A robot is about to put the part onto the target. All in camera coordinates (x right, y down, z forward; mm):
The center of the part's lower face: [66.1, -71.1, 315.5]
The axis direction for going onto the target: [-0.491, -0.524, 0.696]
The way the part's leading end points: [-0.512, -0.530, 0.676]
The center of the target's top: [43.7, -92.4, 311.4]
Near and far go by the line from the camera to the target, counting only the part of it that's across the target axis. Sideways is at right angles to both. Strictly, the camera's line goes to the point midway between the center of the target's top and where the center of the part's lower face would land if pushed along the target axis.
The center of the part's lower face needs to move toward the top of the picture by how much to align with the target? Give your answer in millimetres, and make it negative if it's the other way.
8.6
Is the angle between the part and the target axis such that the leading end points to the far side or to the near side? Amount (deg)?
near side, 2 degrees
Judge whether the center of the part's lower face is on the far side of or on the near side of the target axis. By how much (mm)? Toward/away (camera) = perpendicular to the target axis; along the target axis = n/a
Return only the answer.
far side, 22.8 mm
